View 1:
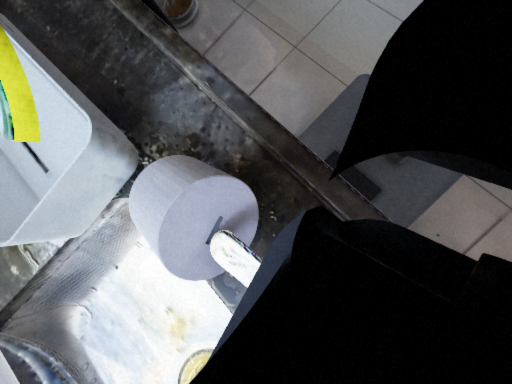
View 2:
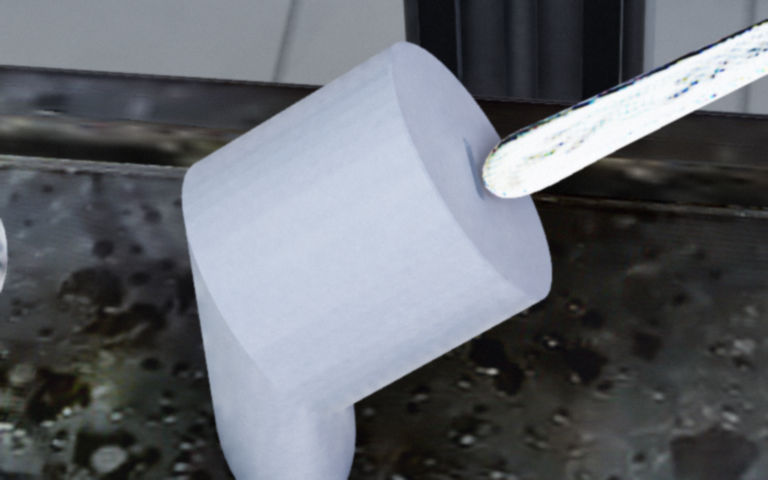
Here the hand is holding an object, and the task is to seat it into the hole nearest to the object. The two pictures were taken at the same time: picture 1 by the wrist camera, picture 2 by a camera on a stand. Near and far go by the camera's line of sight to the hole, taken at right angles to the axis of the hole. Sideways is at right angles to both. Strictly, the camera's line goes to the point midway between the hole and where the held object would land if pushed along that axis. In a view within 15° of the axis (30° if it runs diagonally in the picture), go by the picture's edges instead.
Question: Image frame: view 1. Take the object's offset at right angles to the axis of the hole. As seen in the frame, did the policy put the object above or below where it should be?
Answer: Below

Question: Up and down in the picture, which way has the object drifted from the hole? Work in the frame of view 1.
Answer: Down

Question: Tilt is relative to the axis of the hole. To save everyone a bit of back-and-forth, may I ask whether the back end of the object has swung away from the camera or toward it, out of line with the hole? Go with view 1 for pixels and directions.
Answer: Away
